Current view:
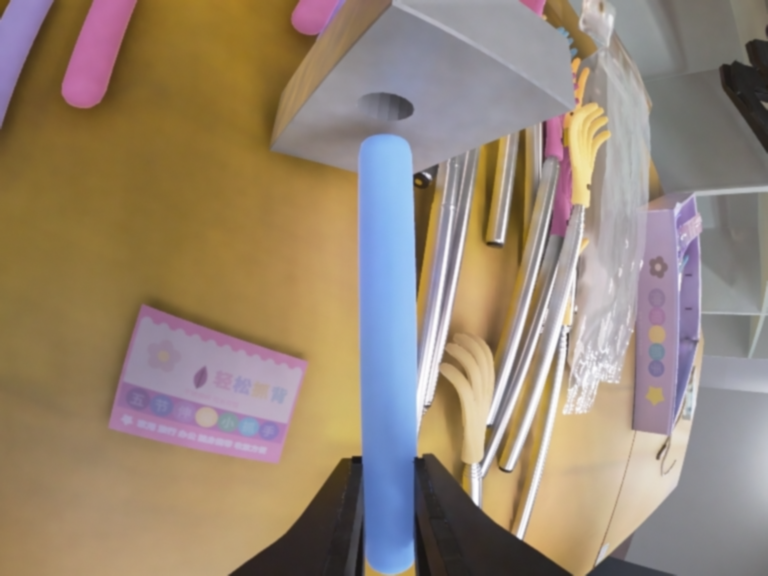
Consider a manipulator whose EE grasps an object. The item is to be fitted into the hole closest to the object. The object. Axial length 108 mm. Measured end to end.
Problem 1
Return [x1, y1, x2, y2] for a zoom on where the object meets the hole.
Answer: [200, 40, 540, 380]
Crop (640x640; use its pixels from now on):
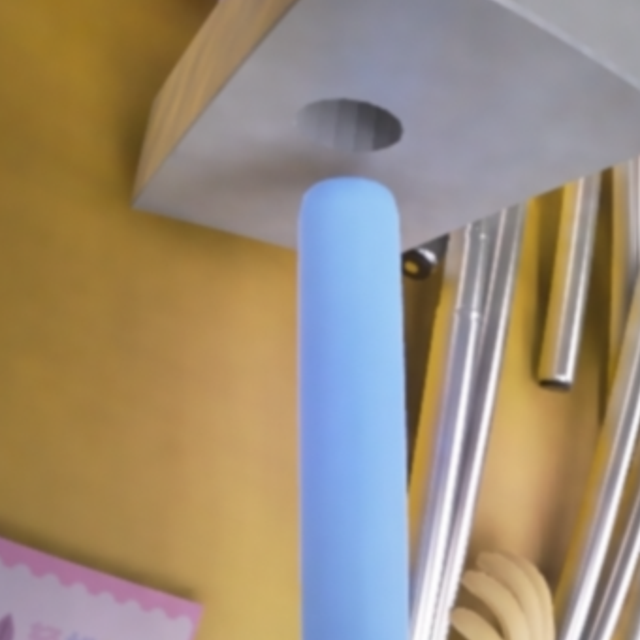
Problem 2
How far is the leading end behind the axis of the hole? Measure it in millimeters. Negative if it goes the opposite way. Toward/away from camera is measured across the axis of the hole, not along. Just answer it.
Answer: 6.5
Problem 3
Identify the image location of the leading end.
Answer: (348, 193)
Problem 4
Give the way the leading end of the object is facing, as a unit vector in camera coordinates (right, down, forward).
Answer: [-0.01, -1.00, 0.07]
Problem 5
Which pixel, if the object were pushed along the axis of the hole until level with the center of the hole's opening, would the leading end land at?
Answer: (353, 151)
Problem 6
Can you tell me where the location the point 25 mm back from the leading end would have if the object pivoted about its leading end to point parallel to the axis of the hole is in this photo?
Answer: (326, 380)
